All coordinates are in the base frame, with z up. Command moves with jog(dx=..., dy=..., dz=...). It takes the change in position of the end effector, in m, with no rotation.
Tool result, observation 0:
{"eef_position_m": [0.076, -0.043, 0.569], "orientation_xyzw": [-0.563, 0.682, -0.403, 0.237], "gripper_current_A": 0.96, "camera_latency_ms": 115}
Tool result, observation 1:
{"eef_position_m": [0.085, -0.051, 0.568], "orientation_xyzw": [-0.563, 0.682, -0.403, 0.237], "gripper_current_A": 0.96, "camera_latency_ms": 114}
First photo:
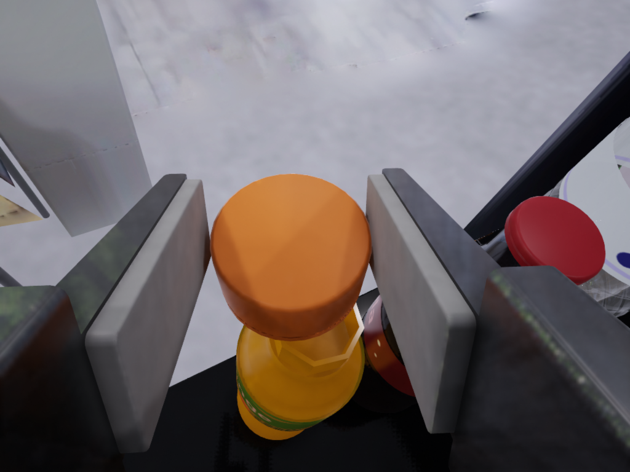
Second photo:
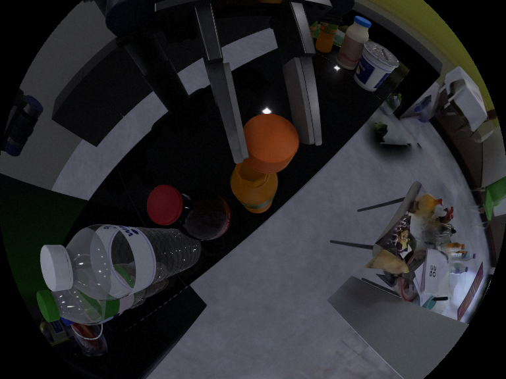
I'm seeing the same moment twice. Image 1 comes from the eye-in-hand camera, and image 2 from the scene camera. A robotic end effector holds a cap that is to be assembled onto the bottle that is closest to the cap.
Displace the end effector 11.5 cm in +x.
jog(dx=0.115, dy=0.000, dz=0.000)
